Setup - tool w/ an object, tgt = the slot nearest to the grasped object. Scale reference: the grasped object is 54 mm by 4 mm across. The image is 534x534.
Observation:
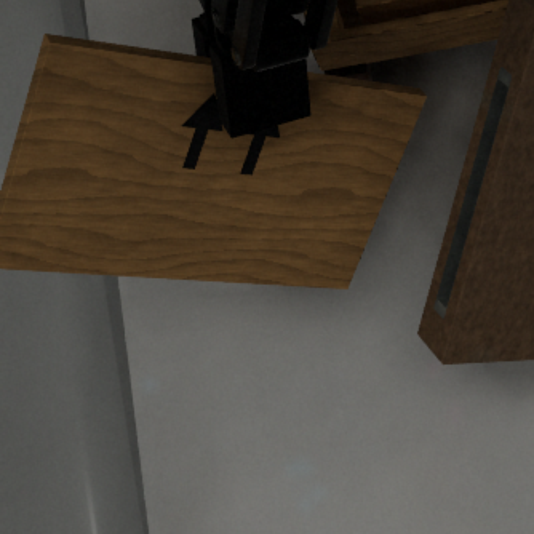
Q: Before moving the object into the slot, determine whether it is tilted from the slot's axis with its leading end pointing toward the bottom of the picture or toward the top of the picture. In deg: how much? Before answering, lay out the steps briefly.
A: Leading end at (383, 191)
50 mm back along its center line: (190, 172)
If it were straight, that would be at (183, 189)
The difference has a component of 17.2 px toward the top of the picture
At about 4.57 px/mm, that's 17.2 / 4.57 = 3.8 mm
Its tail end leans asin(3.8 / 50) = 4° that way, so its leading end points toward the bottom of the picture
So: Down, 4 deg
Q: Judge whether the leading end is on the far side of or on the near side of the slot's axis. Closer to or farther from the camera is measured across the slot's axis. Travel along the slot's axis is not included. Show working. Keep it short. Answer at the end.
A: Leading end at (383, 191), slot at (471, 197)
Gap along the axis ≈ 5.7 mm
Pushed straight in, it lands at (404, 192)
Its miss has a component of 66.8 px to the far side
Scale that way ≈ 2.21 px/mm
Offset = 66.8 / 2.21 = 30.2 mm
So: Far side
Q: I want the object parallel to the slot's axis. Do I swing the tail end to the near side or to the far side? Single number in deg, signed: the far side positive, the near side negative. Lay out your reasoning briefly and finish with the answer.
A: Leading end at (383, 191)
50 mm back along its center line: (190, 172)
If it were straight, that would be at (183, 189)
The difference has a component of 5.8 px to the near side
At about 1.68 px/mm, that's 5.8 / 1.68 = 3.5 mm
Its tail end leans asin(3.5 / 50) = 4° that way, so its leading end points to the far side
So: +4
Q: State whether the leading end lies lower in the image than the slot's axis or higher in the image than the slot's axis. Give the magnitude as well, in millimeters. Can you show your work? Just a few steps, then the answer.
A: Leading end at (383, 191), slot at (471, 197)
Gap along the axis ≈ 5.7 mm
Pushed straight in, it lands at (404, 192)
Its miss has a component of 4.4 px toward the top of the picture
Scale that way ≈ 4.36 px/mm
Offset = 4.4 / 4.36 = 1.0 mm
So: Higher, 1.0 mm
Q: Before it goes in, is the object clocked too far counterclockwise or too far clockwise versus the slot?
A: clockwise
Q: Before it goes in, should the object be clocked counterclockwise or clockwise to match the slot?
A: counterclockwise
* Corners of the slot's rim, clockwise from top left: (497, 78), (508, 87), (446, 308), (436, 298)
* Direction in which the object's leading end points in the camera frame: [0.83, 0.05, 0.55]
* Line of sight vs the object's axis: 58 deg
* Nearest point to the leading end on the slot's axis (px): (449, 196)
